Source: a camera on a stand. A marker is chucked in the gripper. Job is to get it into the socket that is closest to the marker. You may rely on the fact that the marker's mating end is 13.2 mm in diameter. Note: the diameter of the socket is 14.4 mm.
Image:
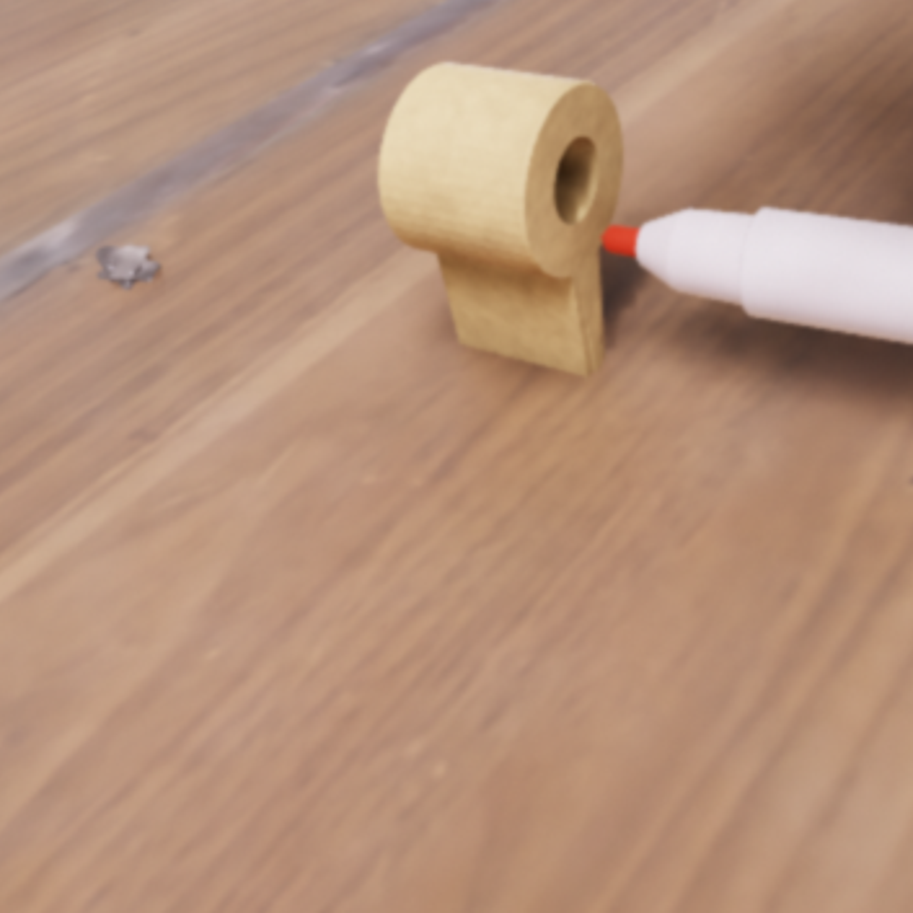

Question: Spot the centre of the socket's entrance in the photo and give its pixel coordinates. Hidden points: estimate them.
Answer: (577, 180)

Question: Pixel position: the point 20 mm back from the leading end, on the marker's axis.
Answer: (714, 254)

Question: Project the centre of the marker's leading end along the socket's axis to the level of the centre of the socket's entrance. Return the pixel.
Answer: (582, 233)

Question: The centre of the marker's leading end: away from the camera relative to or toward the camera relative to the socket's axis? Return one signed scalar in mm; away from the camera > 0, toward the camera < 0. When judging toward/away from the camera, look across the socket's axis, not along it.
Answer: 5.1

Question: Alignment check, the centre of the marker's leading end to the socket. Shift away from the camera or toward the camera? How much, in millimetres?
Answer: 5.1 mm toward

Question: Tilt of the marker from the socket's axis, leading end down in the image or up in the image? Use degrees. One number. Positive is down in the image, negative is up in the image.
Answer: 2.1

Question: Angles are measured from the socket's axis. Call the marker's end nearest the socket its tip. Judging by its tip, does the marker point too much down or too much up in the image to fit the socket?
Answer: down

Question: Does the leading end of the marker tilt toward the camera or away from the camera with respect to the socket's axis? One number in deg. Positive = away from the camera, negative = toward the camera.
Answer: -0.9

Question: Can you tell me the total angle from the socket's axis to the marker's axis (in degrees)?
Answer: 2.3
